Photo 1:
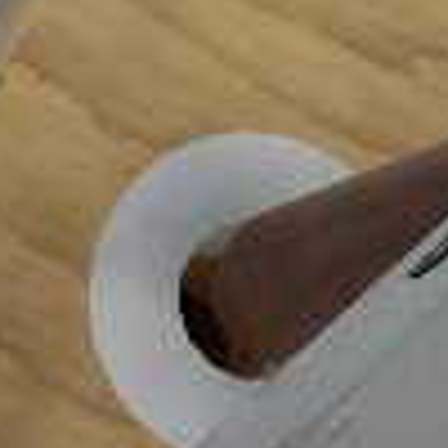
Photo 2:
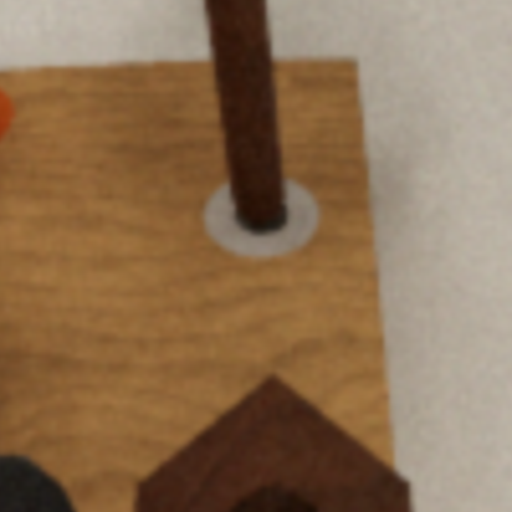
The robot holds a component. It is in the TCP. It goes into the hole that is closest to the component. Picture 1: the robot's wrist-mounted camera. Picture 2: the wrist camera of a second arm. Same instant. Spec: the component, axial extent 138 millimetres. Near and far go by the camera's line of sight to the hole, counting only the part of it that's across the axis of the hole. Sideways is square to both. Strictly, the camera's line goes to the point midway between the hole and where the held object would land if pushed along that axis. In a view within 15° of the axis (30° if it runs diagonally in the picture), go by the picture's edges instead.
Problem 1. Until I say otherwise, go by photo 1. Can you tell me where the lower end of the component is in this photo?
(271, 293)
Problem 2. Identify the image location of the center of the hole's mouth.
(256, 299)
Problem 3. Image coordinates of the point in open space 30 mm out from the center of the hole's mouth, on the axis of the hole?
(413, 208)
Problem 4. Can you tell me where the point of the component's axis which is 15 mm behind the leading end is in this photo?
(357, 264)
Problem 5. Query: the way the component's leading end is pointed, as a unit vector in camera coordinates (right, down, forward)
[-0.52, 0.27, 0.81]
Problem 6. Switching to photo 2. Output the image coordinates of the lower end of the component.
(260, 209)
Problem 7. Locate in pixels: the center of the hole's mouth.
(261, 214)
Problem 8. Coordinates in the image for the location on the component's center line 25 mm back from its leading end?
(249, 117)
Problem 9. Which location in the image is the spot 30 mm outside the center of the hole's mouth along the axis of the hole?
(260, 106)
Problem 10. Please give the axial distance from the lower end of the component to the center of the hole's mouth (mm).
1.8
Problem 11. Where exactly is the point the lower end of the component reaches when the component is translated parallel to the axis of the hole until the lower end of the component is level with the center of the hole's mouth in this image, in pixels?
(260, 215)
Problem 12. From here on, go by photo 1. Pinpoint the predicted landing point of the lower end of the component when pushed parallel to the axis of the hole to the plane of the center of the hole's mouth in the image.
(262, 298)
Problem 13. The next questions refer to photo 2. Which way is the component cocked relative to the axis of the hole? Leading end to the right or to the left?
Right
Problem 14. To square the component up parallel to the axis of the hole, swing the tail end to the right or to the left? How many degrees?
4.2 degrees right
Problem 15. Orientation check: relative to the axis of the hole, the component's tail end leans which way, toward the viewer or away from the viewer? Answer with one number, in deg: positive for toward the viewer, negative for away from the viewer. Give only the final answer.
-1.9
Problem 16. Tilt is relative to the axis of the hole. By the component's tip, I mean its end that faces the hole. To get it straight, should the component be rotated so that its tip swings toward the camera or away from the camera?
Away from the camera
